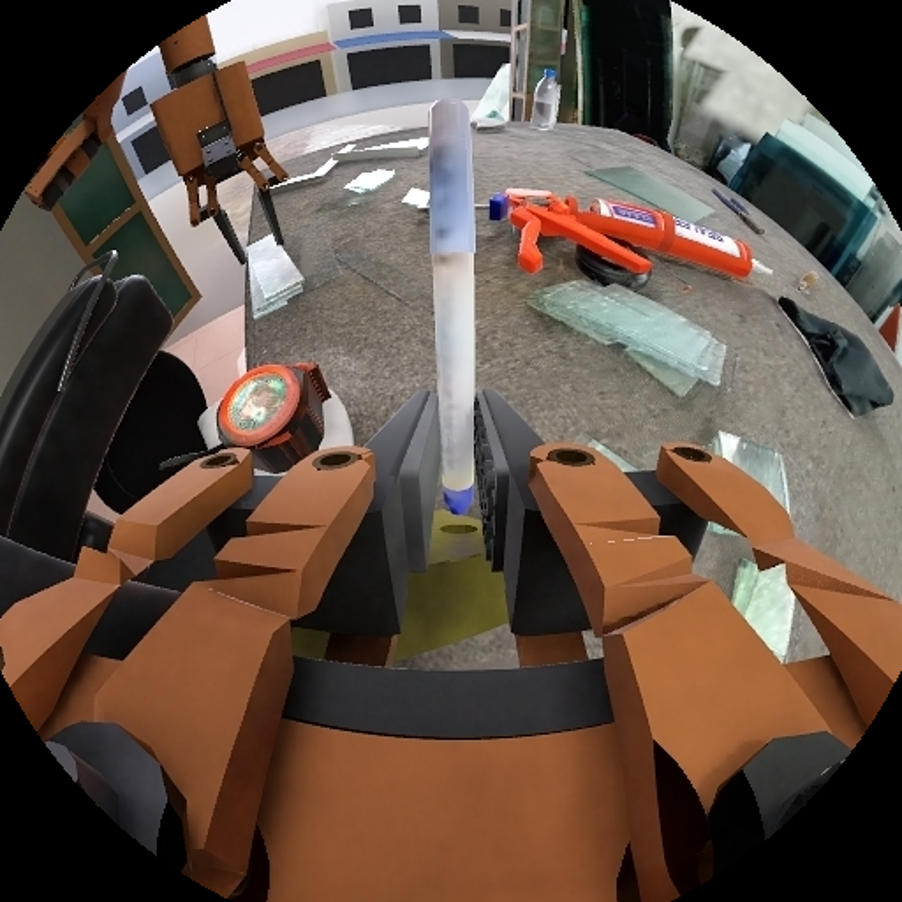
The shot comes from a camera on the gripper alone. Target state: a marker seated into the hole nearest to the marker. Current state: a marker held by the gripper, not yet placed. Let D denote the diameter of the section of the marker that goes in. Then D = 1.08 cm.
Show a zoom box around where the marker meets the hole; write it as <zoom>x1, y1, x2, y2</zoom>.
<zoom>380, 410, 560, 590</zoom>
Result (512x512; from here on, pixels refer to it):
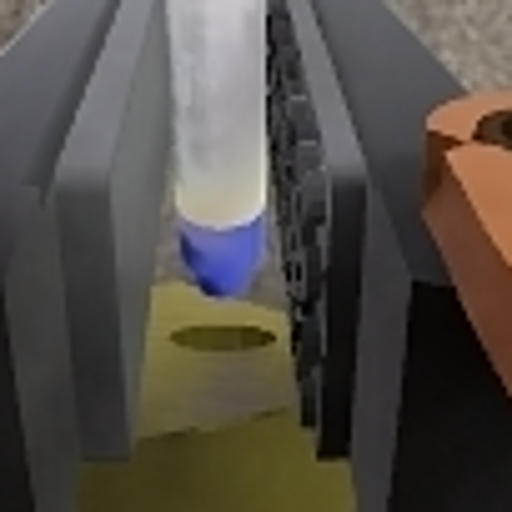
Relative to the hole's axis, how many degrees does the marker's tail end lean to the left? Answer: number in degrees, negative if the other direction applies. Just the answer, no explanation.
0
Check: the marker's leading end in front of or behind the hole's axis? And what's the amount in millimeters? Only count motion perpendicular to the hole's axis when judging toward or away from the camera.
Hard to tell from this view: somewhere between 10 mm in front and 2 mm behind. I'd look again from closer, or from another side.
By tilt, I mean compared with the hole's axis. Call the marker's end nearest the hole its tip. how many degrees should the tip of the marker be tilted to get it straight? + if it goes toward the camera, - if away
+30°
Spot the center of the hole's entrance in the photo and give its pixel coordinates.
(222,337)
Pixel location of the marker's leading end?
(221,282)
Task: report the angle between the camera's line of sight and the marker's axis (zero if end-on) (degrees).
49°
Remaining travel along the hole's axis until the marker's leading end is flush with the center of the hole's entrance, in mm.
7 mm
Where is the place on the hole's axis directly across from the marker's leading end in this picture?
(222,282)
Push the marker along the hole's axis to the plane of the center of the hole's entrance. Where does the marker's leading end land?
(222,337)
